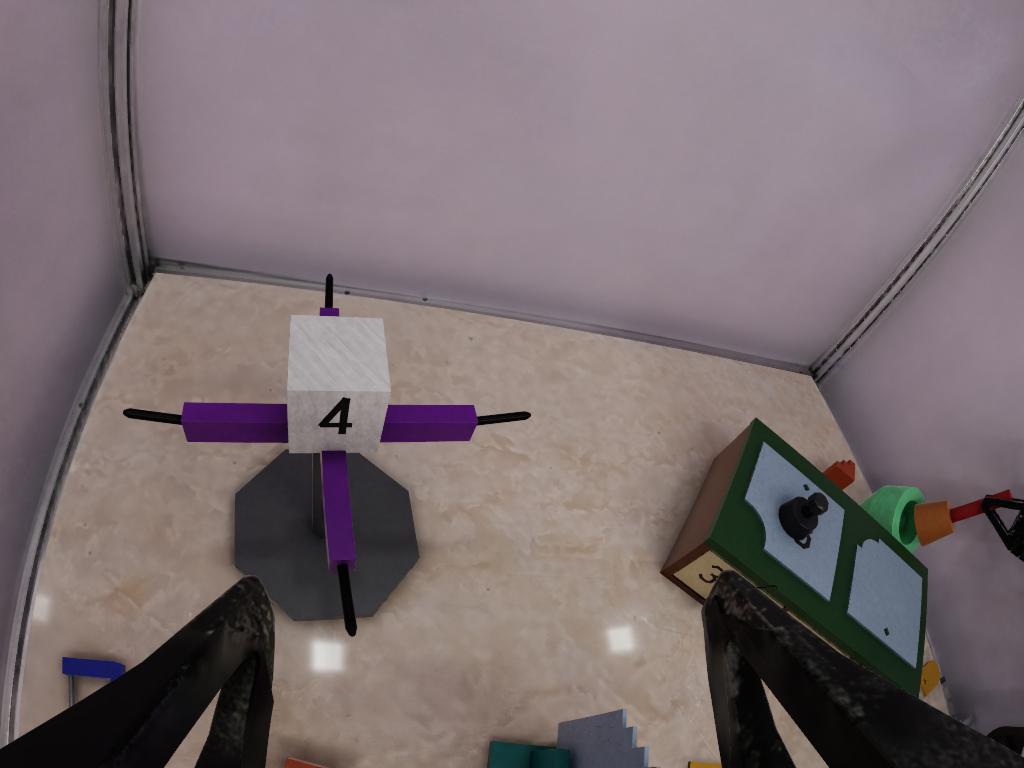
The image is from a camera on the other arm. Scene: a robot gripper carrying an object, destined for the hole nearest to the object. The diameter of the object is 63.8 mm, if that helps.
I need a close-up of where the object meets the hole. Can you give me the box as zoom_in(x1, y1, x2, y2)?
zoom_in(854, 470, 1024, 640)
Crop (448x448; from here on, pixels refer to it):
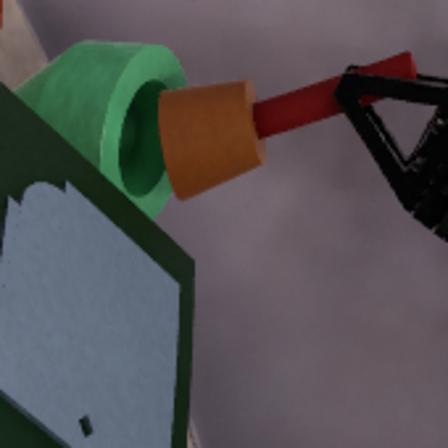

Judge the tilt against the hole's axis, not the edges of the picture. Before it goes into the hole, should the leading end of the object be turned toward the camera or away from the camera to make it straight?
away

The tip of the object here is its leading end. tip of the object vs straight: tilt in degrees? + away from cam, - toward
-15°

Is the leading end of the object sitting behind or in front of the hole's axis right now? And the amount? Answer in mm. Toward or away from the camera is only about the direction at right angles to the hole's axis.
Unclear from this view: probably between 12.0 mm in front and 3.0 mm behind. I'd look again from closer, or from another side.

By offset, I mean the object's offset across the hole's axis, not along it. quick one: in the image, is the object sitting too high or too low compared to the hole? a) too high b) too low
b

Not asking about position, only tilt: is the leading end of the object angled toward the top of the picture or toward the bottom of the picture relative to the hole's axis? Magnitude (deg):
20° down

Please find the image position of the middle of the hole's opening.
(147, 138)

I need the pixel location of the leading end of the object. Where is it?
(173, 146)

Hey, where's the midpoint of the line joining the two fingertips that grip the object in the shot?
(343, 80)

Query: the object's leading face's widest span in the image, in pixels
113

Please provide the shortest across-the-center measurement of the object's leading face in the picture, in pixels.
24

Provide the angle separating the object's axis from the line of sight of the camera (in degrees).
77

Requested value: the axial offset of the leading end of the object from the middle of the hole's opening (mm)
22.6

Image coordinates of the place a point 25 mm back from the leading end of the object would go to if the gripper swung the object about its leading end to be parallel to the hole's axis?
(209, 150)

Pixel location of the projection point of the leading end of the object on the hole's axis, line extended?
(179, 142)

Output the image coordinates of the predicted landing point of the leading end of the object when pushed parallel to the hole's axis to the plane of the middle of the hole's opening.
(141, 142)
